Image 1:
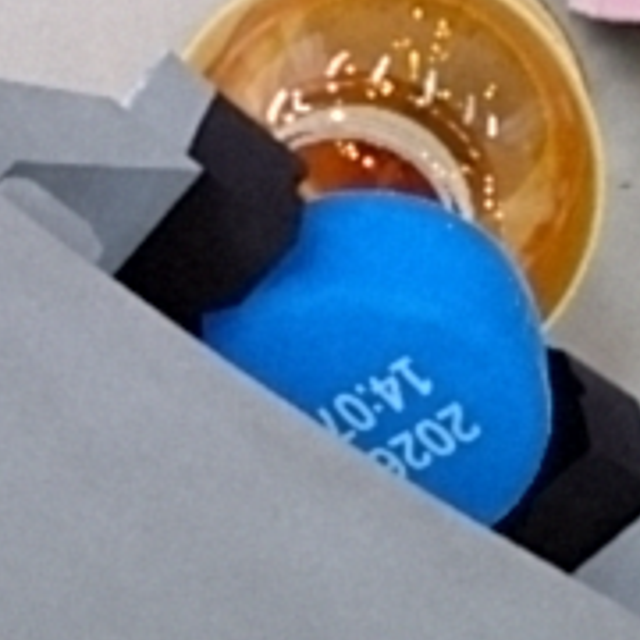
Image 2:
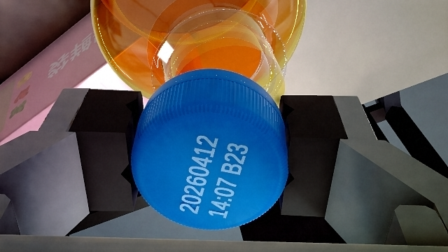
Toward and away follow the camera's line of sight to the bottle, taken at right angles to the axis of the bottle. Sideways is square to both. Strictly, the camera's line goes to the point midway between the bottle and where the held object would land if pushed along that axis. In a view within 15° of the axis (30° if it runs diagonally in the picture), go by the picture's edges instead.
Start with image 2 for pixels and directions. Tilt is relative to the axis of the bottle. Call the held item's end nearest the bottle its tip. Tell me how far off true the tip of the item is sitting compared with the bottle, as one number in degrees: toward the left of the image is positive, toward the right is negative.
-10°
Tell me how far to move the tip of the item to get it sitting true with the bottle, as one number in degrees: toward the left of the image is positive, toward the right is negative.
10°
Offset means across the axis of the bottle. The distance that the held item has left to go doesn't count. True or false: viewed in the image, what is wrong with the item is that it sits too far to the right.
False
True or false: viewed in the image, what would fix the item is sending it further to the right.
True
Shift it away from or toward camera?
Away
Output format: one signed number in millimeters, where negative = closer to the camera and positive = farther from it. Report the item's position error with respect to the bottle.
-1.3
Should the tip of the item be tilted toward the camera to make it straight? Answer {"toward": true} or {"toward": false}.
{"toward": true}
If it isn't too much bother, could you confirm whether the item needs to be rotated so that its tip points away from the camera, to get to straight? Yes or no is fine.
No
